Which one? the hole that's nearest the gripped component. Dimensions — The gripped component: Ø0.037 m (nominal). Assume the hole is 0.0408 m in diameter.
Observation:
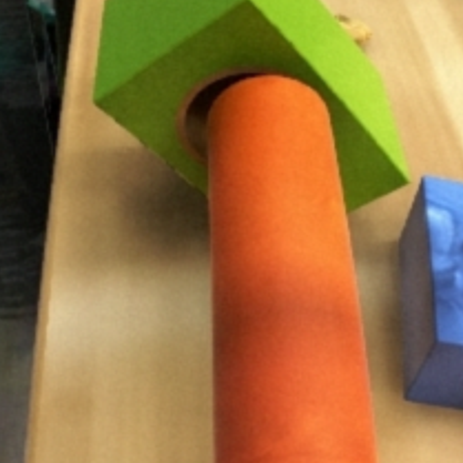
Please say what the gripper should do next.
Move the gripped component 6 mm to the left and 5 mm away from the viewer. Then push it straight in.
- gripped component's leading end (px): [268, 122]
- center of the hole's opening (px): [249, 124]
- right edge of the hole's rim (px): [315, 119]
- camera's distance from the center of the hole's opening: 25.9 cm
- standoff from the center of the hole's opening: 6 mm
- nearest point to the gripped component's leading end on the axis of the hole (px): [250, 136]
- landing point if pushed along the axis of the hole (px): [266, 110]
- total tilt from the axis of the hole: 1 degree
